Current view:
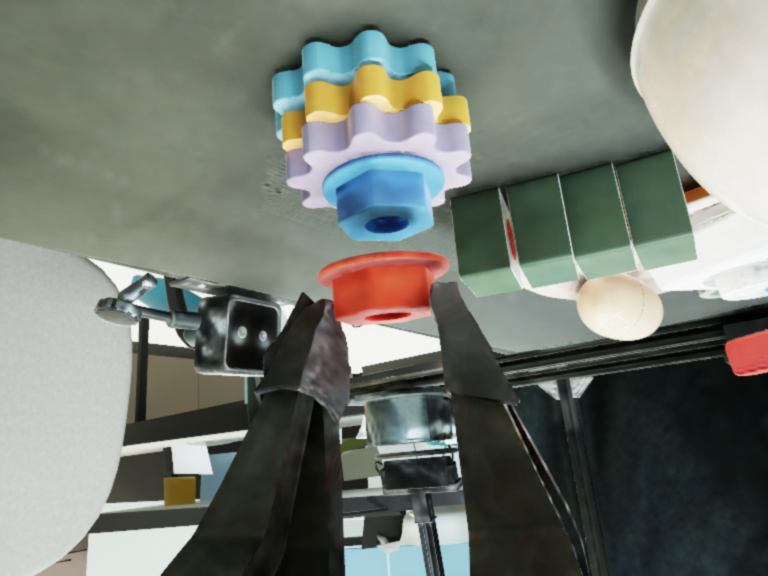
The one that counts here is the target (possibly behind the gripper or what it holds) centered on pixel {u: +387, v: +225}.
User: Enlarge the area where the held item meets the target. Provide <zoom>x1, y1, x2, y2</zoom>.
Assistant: <zoom>280, 140, 510, 370</zoom>
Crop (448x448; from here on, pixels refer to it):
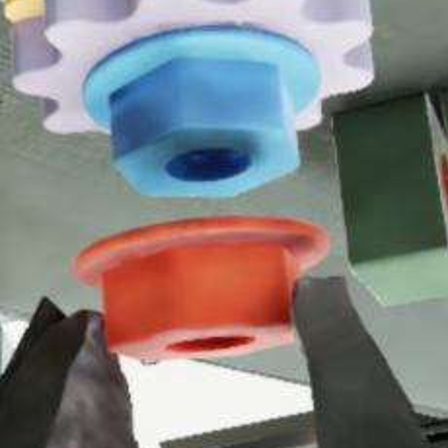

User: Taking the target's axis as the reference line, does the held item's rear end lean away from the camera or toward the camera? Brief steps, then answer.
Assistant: If it were straight, the held item would be seen about 71° from end-on
It's seen about 76° from end-on
Its rear end leans 76 - 71 = 5° away from the camera, so its leading end points toward the camera
So: Away

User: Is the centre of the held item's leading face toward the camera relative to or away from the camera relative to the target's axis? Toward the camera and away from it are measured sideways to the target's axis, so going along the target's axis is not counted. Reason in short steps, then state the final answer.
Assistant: Leading end at (200, 249), target at (208, 167)
Gap along the axis ≈ 13.5 mm
Pushed straight on, it lands at (192, 157)
Its miss has a component of 11.9 px toward the camera
Scale that way ≈ 2.84 px/mm
Offset = 11.9 / 2.84 = 4.2 mm
So: Toward

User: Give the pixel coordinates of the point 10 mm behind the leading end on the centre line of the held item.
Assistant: (207, 322)

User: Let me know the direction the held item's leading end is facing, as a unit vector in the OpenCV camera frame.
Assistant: [-0.10, -0.97, 0.20]

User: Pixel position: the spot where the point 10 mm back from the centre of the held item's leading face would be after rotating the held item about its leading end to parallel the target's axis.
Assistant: (206, 321)
